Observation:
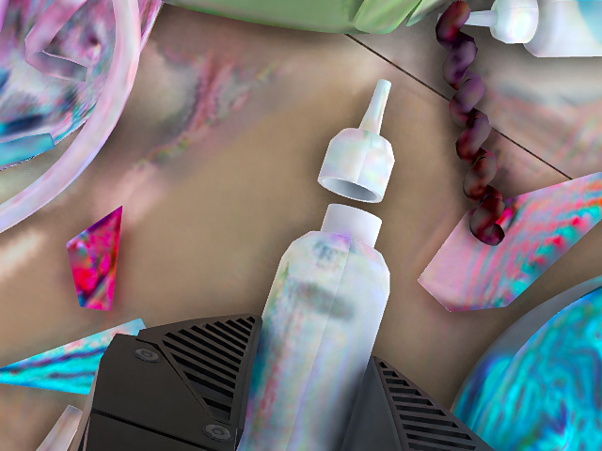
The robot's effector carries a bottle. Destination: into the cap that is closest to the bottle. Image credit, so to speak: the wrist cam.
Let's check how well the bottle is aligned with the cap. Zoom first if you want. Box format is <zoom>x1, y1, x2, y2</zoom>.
<zoom>190, 90, 530, 430</zoom>
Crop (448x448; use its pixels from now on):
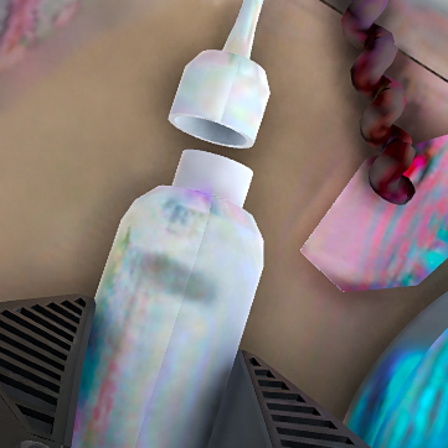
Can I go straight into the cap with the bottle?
No. Move the bottle 0.36 cm to the left and 0.74 cm further from the camera. Then push it straight in.
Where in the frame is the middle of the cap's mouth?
(210, 131)
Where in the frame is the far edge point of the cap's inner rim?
(208, 140)
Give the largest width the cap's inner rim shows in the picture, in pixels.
76
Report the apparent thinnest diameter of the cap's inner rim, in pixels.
19
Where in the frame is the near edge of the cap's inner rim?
(213, 121)
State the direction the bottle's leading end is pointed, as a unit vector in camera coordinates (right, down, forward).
[0.31, -0.94, 0.15]
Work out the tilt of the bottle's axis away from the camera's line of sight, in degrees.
78.8
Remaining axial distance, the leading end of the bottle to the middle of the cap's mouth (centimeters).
0.80 cm
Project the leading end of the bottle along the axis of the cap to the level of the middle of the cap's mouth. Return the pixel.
(229, 127)
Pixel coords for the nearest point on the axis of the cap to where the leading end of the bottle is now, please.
(199, 164)
